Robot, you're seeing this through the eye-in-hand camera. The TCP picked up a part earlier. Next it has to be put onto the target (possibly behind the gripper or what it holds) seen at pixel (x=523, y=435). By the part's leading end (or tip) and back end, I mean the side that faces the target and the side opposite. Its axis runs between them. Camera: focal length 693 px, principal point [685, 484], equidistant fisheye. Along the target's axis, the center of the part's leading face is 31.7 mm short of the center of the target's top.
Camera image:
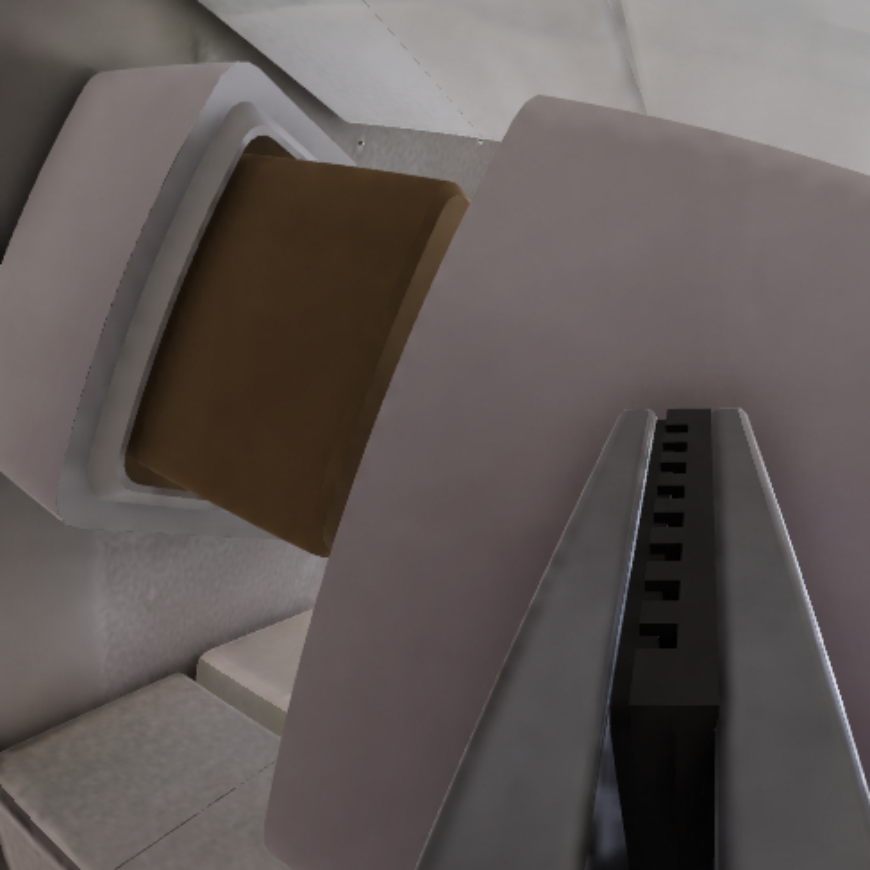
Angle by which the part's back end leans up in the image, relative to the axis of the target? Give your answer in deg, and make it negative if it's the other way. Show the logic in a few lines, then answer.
Leading end at [576, 521]
50 mm back along its center line: [749, 586]
If it were straight, that would be at [750, 581]
The difference has a component of 4.9 px down in the image
At about 3.75 px/mm, that's 4.9 / 3.75 = 1.3 mm
Its back end leans asin(1.3 / 50) = 1° that way, so its leading end points up in the image
So: -1
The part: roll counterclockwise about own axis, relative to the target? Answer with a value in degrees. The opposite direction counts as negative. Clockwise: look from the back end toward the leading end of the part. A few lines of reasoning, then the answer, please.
Across its leading end, its midline runs from [507, 717] to [652, 323]
Matched to the target, that would run from [508, 716] to [652, 323]
So it's rolled about 0°
So: 0
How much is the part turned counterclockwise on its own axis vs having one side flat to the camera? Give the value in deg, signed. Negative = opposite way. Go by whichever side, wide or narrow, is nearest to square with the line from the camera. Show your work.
Across its leading end, its midline runs from [507, 717] to [652, 323]
Square to the camera, that would run from [504, 719] to [653, 326]
So it's rolled about 3° counterclockwise
So: 3
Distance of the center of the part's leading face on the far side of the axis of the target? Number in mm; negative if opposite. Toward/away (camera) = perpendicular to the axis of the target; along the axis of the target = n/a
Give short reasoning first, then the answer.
Leading end at [576, 521], target at [523, 435]
Gap along the axis ≈ 31.7 mm
Pushed straight on, it lands at [476, 485]
Its miss has a component of 27.9 px closer to the camera
Scale that way ≈ 1.22 px/mm
Offset = 27.9 / 1.22 = 22.9 mm
So: -22.9
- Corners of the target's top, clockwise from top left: [454, 175], [619, 383], [560, 555], [311, 557]
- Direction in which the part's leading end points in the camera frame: [-0.93, -0.34, 0.12]
